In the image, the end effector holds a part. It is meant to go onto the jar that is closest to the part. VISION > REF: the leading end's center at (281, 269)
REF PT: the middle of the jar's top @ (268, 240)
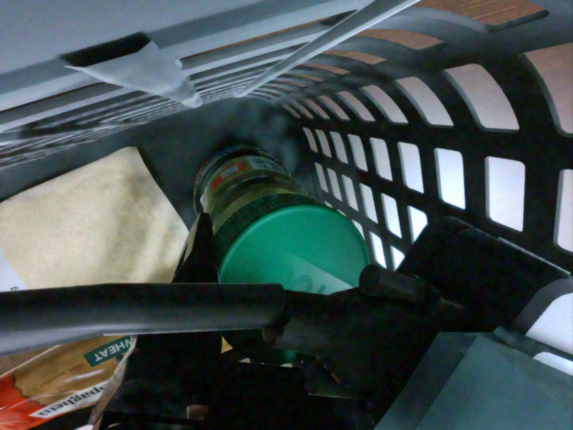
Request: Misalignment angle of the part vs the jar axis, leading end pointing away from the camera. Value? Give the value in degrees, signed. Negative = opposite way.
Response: 5.8
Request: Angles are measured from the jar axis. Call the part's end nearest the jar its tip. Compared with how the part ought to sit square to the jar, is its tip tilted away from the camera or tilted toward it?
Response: Away from the camera
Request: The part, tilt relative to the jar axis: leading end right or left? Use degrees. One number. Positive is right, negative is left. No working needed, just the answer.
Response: -9.1
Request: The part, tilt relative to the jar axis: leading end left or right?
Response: left
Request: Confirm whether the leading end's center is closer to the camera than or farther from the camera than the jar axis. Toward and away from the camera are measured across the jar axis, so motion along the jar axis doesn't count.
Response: closer
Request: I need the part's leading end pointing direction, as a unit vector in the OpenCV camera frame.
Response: [-0.35, -0.21, 0.91]
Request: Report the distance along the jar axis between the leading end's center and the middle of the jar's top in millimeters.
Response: 39 mm
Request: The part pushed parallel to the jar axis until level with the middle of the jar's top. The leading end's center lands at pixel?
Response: (265, 232)
